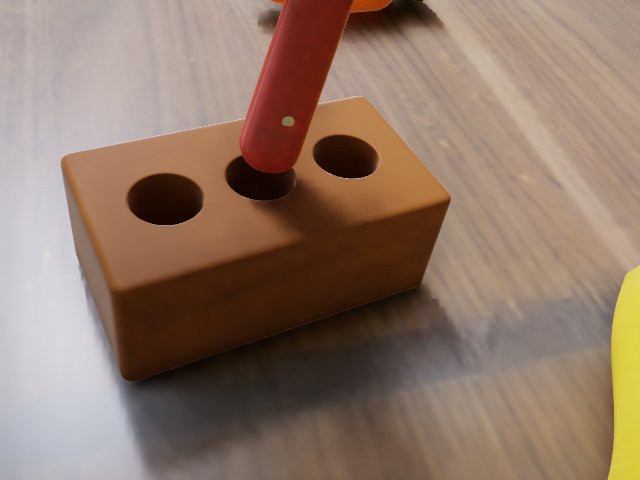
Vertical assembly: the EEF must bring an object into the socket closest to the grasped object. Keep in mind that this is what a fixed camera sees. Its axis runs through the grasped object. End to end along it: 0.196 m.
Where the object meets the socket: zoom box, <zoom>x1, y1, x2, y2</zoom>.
<zoom>140, 0, 420, 280</zoom>
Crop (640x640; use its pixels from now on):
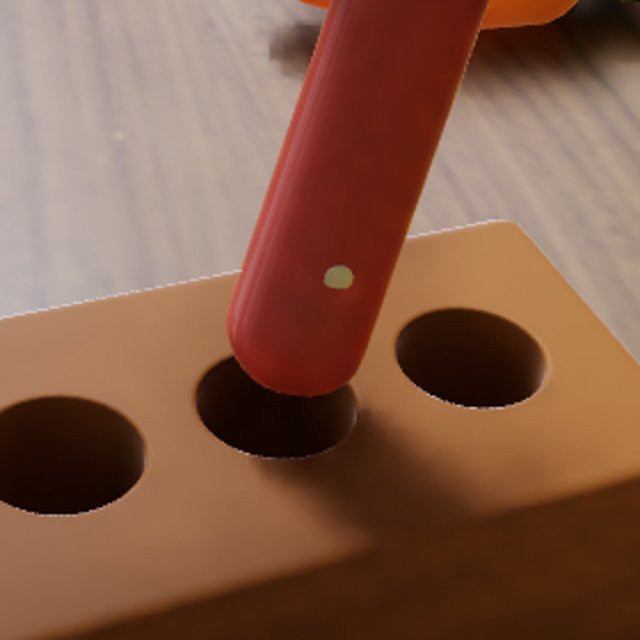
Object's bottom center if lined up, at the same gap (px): [279, 373]
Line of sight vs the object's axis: 57 degrees
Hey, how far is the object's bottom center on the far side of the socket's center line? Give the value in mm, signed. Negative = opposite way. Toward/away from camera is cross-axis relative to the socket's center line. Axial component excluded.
-0.3
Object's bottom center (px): [281, 375]
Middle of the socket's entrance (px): [277, 402]
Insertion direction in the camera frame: [-0.12, 0.68, 0.72]
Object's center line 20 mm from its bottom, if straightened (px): [292, 240]
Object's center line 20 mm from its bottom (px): [333, 238]
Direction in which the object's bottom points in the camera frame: [-0.35, 0.72, 0.60]
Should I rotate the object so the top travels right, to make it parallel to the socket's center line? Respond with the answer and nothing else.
No
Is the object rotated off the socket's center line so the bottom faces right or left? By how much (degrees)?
13 degrees left
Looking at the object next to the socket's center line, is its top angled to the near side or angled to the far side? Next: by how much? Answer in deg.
7 degrees to the far side
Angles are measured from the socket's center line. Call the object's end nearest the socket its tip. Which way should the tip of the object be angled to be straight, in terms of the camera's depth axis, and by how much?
Away from the camera, 7°
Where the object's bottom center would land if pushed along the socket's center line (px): [279, 404]
